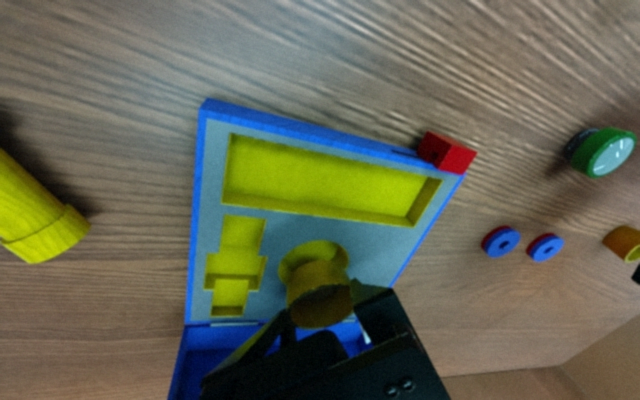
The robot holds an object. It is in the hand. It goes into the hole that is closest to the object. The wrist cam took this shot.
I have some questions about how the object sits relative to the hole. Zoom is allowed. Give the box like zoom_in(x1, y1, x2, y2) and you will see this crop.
zoom_in(230, 210, 380, 360)
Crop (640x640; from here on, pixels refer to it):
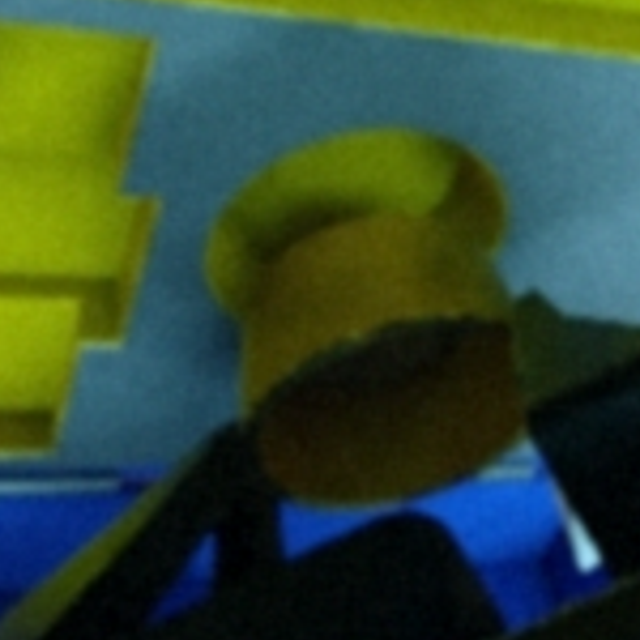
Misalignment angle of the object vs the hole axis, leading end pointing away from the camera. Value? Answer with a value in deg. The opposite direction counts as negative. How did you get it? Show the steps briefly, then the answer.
If it were straight, the object would be seen about 53° from end-on
It's seen about 54° from end-on
Its back end leans 54 - 53 = 1° away from the camera, so its leading end points towards the camera
Answer: -1
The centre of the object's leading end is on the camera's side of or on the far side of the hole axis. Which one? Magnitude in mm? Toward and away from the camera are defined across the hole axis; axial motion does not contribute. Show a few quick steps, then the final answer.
Leading end at (370, 300), hole at (361, 246)
Gap along the axis ≈ 3.1 mm
Pushed straight in, it lands at (367, 288)
Its miss has a component of 42.0 px away from the camera
Scale that way ≈ 3.33 px/mm
Offset = 42.0 / 3.33 = 12.6 mm
Answer: far side, 12.6 mm
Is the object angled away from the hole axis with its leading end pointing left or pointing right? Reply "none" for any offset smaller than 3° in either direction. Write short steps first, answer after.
Leading end at (370, 300)
20 mm back along its center line: (394, 391)
If it were straight, that would be at (392, 390)
The difference has a component of 1.0 px right
At about 5.54 px/mm, that's 1.0 / 5.54 = 0.2 mm
Its back end leans asin(0.2 / 20) = 1° that way, so its leading end points left
Answer: none
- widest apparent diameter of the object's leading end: 258 px
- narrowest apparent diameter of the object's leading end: 157 px
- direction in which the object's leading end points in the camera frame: [-0.22, -0.56, 0.80]
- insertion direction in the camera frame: [-0.21, -0.55, 0.81]
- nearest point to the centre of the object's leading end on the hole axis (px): (364, 258)
